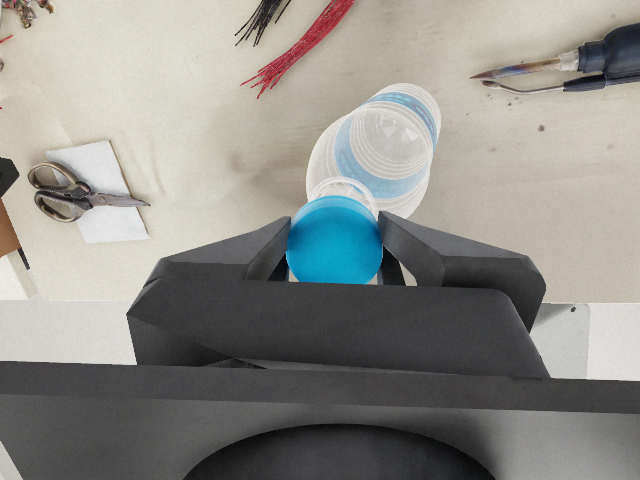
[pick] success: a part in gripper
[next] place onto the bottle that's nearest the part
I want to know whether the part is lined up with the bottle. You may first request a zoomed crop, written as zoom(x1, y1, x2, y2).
zoom(250, 170, 420, 340)
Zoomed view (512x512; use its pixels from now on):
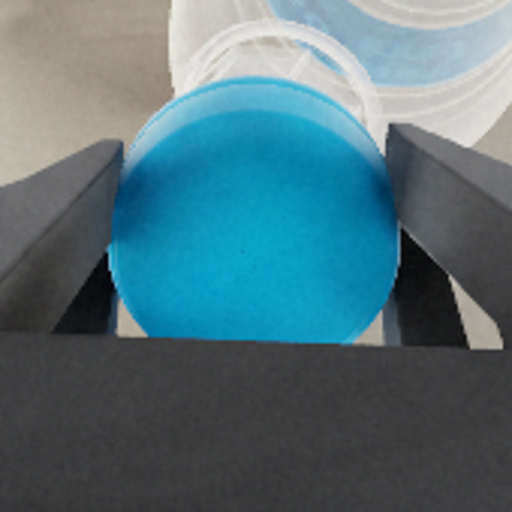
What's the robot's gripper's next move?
Tilt the part's back end 15° left and 4° down in the image, pivoting on its leading end. Move the part 6 mm left and 4 mm down in the image. Then guide it straight on.
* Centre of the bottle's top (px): (253, 159)
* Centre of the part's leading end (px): (253, 206)
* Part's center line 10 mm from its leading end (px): (253, 239)
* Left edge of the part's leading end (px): (116, 202)
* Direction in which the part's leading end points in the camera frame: [0.03, -0.37, 0.93]
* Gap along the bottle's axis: 22 mm
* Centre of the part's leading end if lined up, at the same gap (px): (205, 229)
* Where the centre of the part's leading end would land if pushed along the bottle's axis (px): (296, 138)
